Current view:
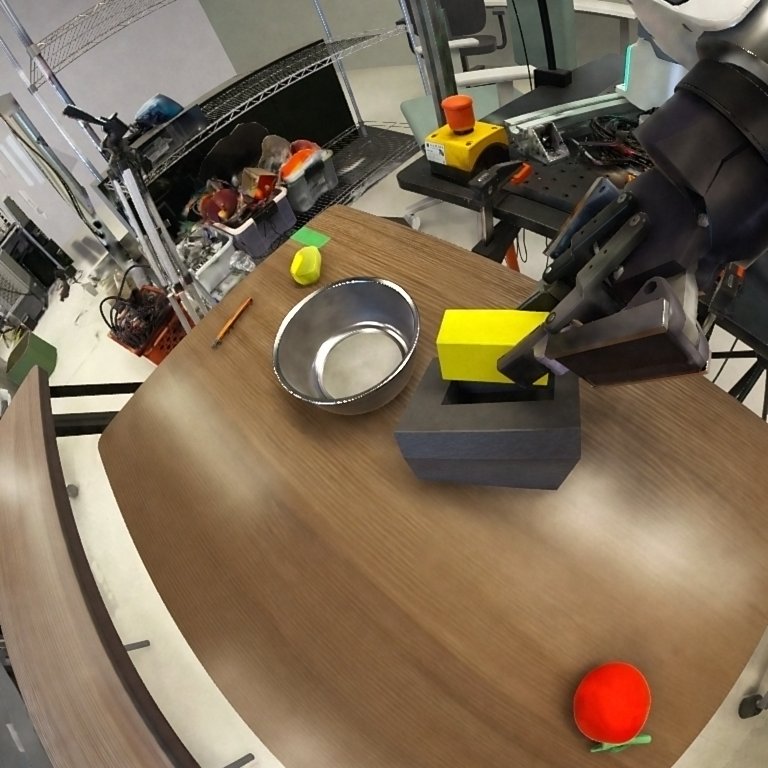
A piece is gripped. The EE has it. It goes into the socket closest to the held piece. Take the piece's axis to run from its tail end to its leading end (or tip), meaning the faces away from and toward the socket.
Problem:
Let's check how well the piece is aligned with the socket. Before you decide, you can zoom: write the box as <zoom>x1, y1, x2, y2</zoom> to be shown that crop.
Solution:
<zoom>370, 220, 600, 450</zoom>
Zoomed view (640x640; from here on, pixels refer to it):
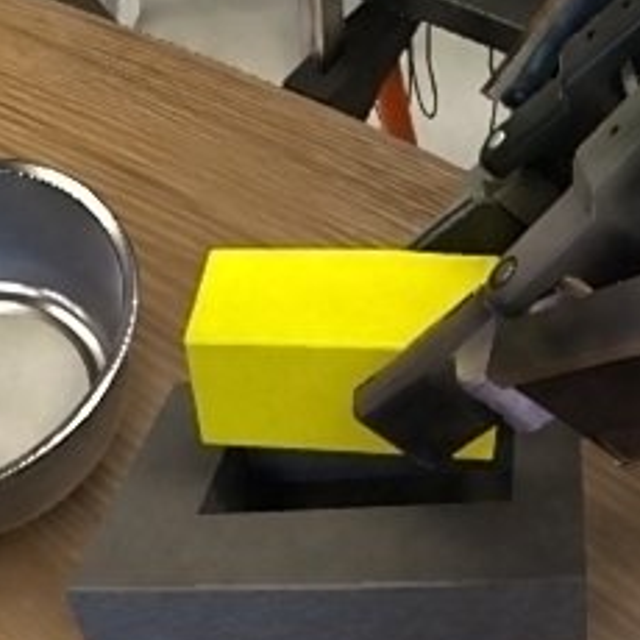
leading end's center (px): (353, 403)
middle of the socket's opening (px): (361, 457)
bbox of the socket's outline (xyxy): [197, 402, 515, 515]
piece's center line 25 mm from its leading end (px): (348, 311)
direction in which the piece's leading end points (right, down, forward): [0.24, 0.68, 0.70]
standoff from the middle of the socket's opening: 9.9 mm
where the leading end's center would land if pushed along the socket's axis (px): (361, 442)
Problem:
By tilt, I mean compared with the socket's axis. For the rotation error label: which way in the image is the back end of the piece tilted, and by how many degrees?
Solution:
Right, 7°
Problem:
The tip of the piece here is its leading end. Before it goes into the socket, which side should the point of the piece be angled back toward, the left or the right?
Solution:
It should be angled back toward the right.
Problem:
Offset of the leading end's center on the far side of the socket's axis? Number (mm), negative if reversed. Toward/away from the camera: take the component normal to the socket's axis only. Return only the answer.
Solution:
5.9
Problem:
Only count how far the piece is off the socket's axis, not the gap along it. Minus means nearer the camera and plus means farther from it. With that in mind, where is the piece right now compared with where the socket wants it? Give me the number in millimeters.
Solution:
+5.9 mm
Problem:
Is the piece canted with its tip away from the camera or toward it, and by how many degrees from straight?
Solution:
Tip away from the camera, 14°
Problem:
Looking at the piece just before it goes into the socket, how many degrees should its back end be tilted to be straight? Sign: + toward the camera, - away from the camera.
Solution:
-14°
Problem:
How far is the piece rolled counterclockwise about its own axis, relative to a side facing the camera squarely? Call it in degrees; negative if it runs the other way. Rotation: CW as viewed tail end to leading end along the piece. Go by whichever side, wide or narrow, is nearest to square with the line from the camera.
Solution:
-7
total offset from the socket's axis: 5.9 mm
